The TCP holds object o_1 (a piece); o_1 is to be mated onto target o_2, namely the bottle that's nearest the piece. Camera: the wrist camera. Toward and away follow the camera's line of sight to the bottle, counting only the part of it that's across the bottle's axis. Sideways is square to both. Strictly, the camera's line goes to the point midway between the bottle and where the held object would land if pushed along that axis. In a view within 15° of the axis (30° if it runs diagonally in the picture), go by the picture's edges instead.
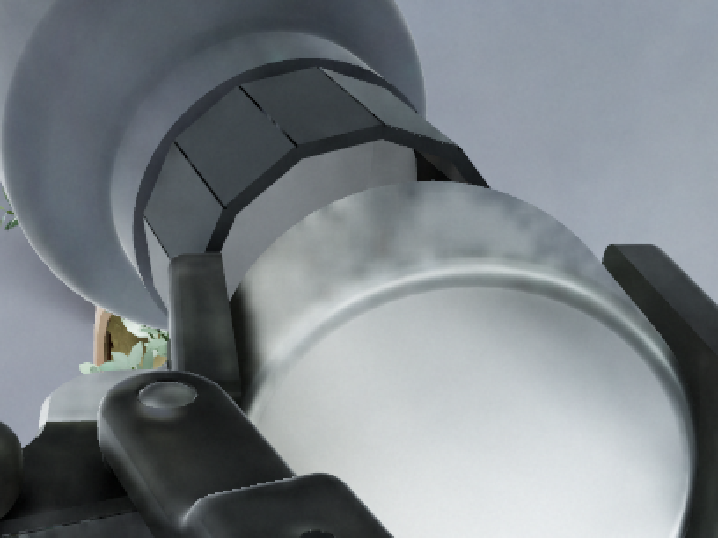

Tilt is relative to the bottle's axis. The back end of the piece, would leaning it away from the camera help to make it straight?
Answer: Yes
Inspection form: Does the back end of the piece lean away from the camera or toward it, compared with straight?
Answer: The back end leans 15° toward the camera.
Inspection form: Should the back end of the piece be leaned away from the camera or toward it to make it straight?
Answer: The back end should be leaned 15° away from the camera.
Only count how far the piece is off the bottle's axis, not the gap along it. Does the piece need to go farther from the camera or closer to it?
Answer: Closer to the camera, by 5.5 mm.
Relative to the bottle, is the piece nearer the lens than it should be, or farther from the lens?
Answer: Farther
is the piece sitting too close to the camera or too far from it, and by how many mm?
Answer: too far from the camera, 5.5 mm
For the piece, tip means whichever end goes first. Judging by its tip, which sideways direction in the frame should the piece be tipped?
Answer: Left
